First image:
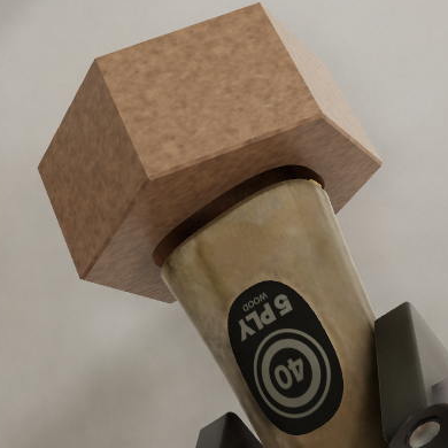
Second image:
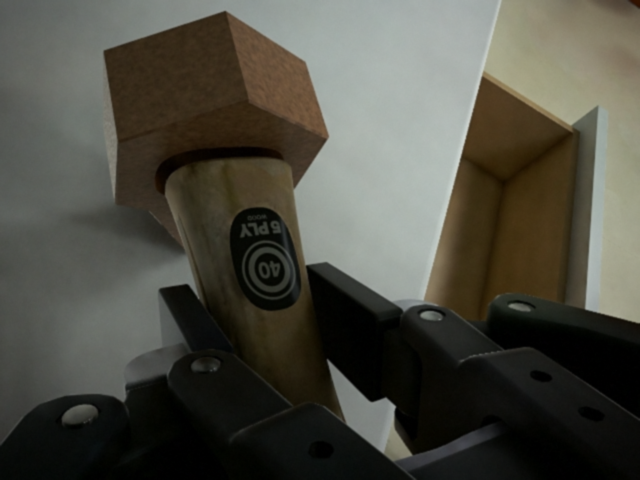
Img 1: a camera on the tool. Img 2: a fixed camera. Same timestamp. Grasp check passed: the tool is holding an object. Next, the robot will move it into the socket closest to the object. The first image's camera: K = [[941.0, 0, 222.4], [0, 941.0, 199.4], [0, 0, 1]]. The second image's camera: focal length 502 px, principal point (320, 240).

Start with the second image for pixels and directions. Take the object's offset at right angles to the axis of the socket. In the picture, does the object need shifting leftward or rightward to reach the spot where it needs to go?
It needs shifting leftward.

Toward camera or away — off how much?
2.5 mm toward the camera.
